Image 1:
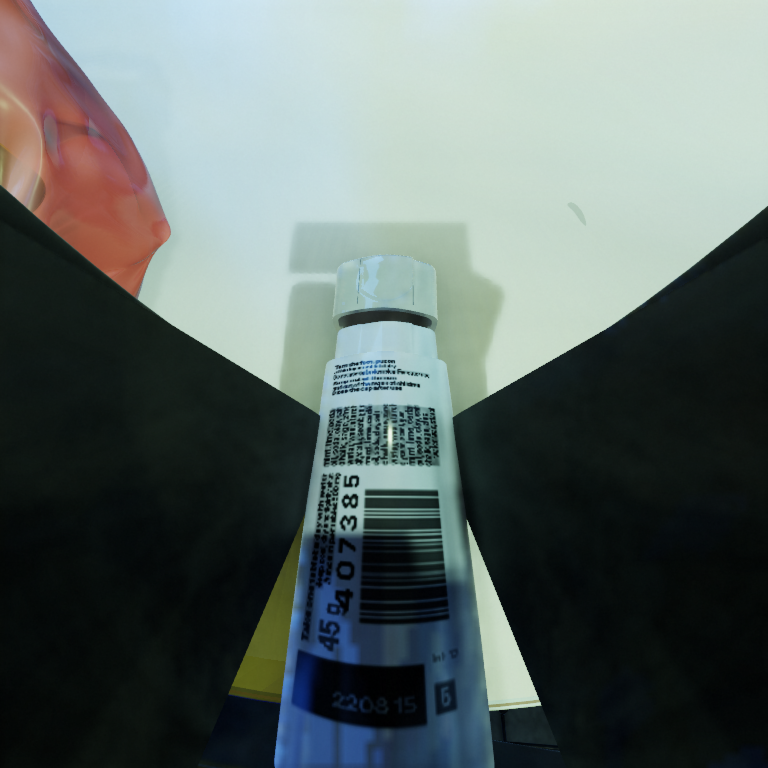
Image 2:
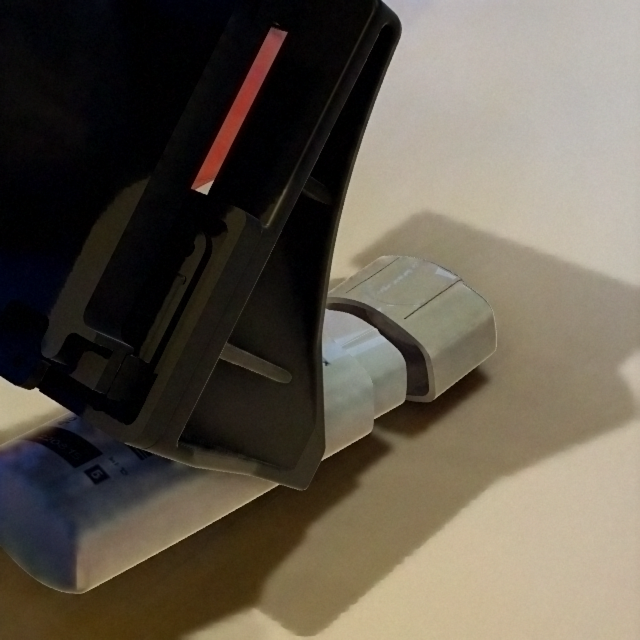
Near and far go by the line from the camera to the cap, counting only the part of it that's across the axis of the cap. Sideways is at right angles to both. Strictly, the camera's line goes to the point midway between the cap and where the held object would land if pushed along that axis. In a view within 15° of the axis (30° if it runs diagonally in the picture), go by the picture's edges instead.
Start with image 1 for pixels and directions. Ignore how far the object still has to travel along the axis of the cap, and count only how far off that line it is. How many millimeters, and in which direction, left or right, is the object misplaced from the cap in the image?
1 mm, right
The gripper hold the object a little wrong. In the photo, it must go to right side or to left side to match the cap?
Left side
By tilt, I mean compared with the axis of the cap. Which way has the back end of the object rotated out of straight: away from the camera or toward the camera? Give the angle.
Toward the camera, 11°
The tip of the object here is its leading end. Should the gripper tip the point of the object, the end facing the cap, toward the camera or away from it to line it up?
Toward the camera
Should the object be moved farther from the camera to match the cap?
Yes
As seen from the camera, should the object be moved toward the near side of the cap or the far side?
far
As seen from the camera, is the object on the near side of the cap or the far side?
near
